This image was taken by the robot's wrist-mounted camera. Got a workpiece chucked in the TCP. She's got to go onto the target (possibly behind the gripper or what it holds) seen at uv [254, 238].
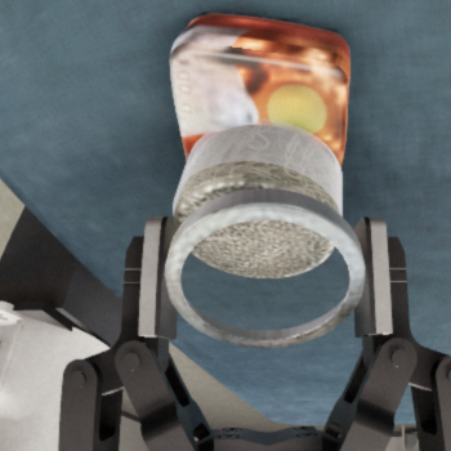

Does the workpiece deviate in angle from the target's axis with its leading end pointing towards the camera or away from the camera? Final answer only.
away
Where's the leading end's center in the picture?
(265, 271)
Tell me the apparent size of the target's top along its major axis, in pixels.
165
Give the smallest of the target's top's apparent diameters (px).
97
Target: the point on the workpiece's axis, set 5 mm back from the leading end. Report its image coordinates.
(265, 282)
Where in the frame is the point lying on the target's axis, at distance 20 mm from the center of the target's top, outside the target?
(246, 290)
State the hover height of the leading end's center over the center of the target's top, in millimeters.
12.5
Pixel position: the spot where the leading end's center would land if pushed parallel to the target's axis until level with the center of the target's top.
(269, 239)
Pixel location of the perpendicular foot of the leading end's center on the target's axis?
(249, 270)
